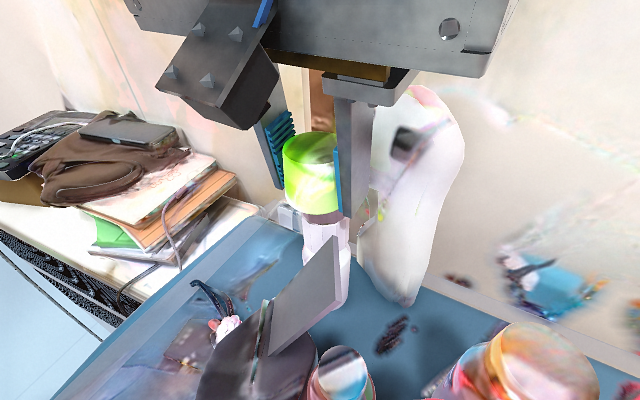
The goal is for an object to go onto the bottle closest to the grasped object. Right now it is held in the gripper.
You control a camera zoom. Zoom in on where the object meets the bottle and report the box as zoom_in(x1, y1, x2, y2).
zoom_in(240, 120, 410, 290)
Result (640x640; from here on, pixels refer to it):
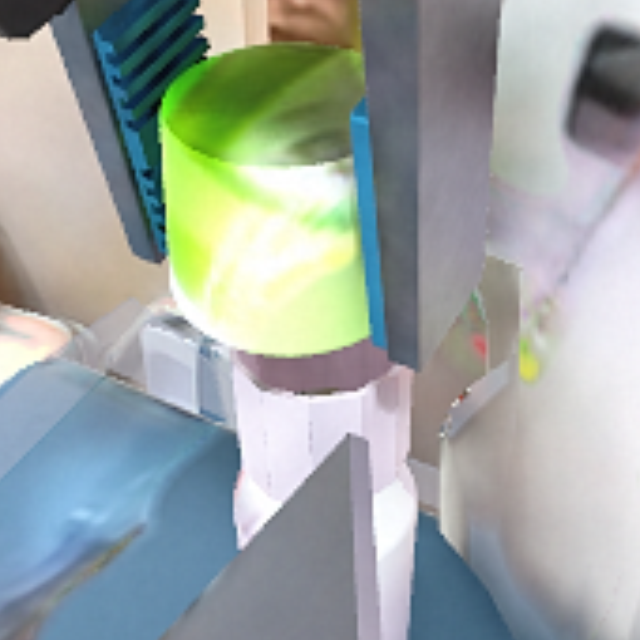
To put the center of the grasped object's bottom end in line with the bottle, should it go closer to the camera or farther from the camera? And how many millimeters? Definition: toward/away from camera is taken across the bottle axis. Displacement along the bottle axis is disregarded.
6.3 mm farther
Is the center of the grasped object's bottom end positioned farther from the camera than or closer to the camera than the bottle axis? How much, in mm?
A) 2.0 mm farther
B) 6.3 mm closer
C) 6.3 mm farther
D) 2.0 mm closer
B
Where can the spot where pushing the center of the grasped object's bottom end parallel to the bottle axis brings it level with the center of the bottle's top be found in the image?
(295, 359)
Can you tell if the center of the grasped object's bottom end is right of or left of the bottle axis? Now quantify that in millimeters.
4.4 mm left
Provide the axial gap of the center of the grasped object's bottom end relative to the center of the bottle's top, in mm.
19.8
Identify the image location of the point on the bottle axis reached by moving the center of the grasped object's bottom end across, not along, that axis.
(317, 250)
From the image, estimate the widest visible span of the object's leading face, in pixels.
242
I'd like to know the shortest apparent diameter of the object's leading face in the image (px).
154
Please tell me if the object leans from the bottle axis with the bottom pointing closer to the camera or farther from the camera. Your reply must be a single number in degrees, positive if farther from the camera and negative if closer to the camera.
0
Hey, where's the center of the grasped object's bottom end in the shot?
(292, 274)
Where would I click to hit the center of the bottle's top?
(319, 334)
